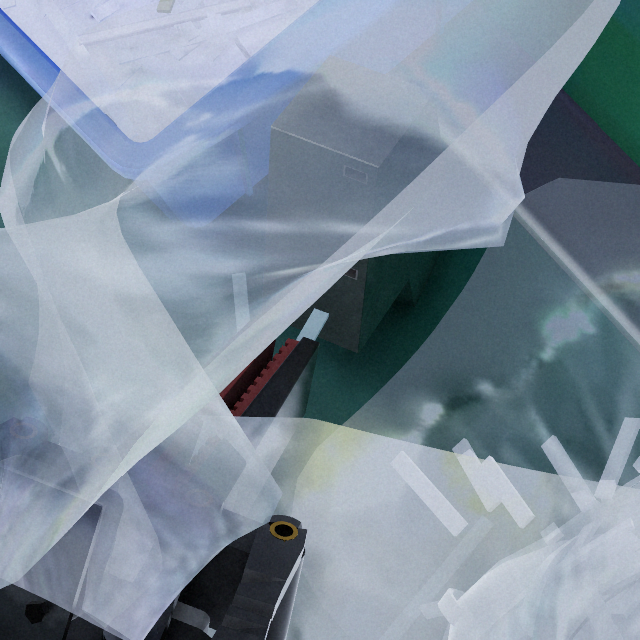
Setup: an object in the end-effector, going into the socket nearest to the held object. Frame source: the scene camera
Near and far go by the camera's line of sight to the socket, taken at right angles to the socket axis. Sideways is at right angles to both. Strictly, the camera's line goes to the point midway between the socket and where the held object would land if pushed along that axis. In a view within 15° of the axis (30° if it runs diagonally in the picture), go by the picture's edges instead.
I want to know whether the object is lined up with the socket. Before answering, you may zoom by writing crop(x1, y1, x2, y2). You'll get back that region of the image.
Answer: crop(290, 240, 410, 360)
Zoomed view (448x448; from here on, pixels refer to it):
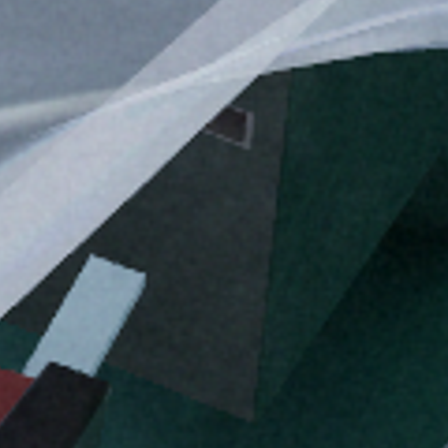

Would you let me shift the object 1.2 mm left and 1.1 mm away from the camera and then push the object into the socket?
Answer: No. Tilt the object's rear end 4.1° left and 3.2° away from the camera, pivoting on its leading end. Then make that move, and slide it straight in.
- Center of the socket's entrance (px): [209, 115]
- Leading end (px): [117, 271]
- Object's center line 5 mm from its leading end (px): [91, 315]
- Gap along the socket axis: 18.4 mm
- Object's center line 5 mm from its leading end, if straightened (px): [86, 315]
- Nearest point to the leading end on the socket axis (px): [97, 269]
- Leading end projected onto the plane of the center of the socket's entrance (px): [228, 116]
